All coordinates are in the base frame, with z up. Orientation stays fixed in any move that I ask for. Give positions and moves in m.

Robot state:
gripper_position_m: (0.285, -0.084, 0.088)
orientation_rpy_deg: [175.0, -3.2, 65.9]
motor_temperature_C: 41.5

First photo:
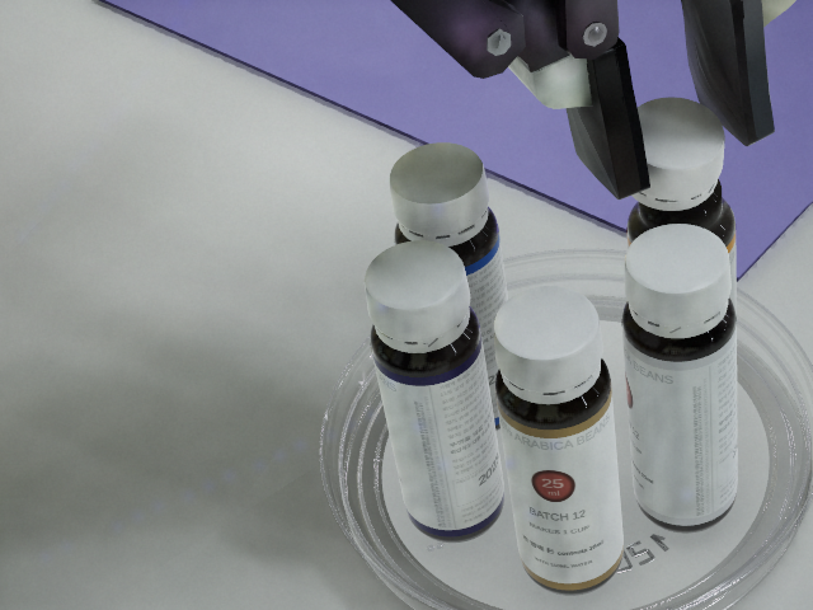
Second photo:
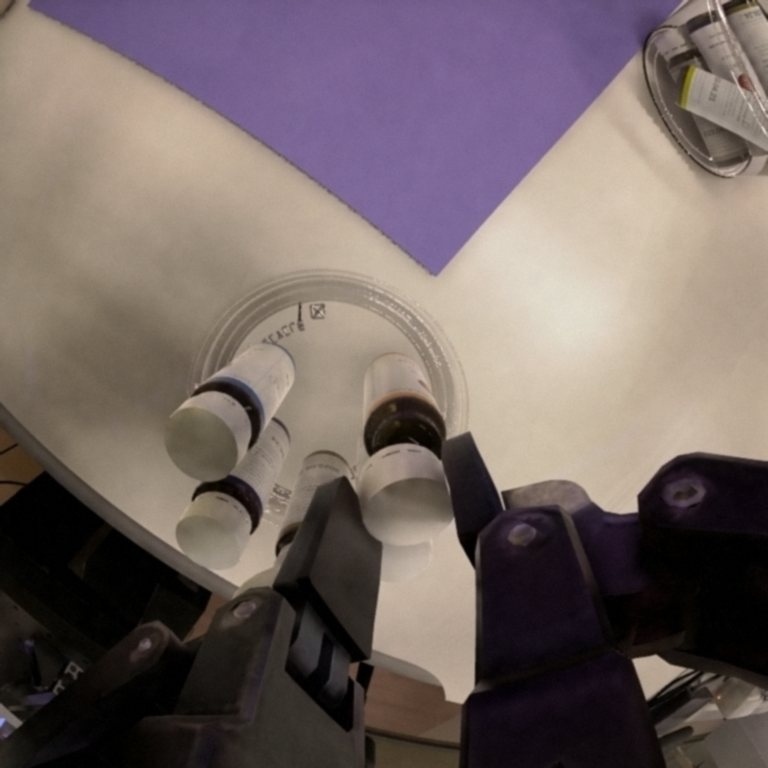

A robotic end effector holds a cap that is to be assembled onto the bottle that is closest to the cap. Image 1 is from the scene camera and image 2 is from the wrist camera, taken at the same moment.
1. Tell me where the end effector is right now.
(0.285, -0.084, 0.088)
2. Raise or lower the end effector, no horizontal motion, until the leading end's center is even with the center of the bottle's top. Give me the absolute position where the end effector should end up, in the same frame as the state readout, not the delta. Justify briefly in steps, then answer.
Now at (0.285, -0.084, 0.088)
Move by (0.000, 0.000, -0.008)
x: 0.285 + 0.000 = 0.285
y: -0.084 + 0.000 = -0.084
z: 0.088 - 0.008 = 0.080
So: (0.285, -0.084, 0.080)
